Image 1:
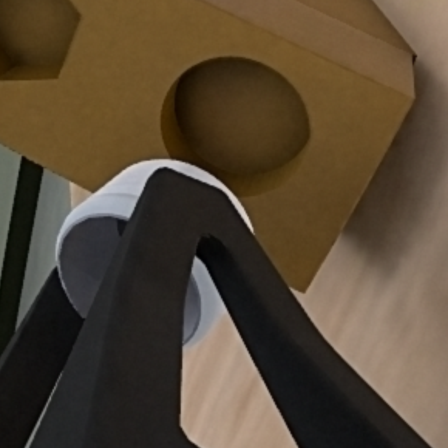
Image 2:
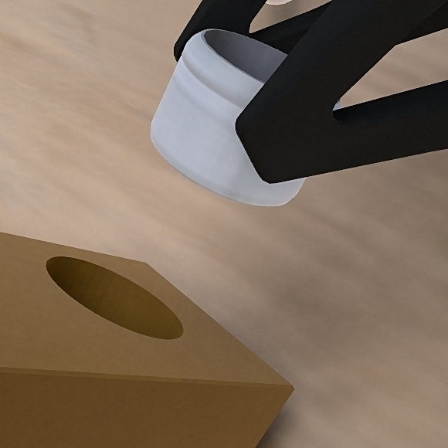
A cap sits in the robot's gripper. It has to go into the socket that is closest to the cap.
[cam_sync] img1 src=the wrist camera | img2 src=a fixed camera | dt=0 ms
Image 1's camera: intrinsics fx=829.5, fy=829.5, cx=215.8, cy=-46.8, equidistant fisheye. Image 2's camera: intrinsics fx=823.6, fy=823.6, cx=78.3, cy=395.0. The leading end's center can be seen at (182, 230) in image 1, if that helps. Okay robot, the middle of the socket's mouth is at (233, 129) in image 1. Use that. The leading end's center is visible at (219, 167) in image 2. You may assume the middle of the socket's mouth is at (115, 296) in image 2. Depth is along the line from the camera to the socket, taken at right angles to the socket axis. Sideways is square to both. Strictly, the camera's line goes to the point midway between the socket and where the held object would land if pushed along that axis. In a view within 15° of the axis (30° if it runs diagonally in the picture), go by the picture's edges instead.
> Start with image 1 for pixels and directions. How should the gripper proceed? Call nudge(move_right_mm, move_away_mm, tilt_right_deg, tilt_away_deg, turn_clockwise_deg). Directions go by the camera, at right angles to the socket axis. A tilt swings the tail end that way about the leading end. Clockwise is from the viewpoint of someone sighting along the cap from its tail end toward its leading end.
nudge(-0.2, -8.3, 11, -7, 0)
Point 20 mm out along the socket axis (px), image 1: (216, 164)
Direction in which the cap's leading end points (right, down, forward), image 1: [0.42, -0.18, 0.89]
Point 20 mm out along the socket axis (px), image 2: (157, 218)
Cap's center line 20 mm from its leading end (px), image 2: (266, 73)
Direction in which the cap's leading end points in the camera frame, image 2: [-0.35, 0.72, 0.61]
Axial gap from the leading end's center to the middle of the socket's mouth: 36 mm
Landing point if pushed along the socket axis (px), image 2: (137, 316)
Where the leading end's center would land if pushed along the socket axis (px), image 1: (220, 158)
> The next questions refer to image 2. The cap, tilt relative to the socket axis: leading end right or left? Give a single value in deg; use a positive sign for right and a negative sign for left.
2
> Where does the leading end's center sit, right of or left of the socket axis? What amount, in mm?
Right, 6 mm
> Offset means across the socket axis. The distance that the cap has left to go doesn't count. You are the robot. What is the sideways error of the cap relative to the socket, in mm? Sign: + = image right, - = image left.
+6 mm
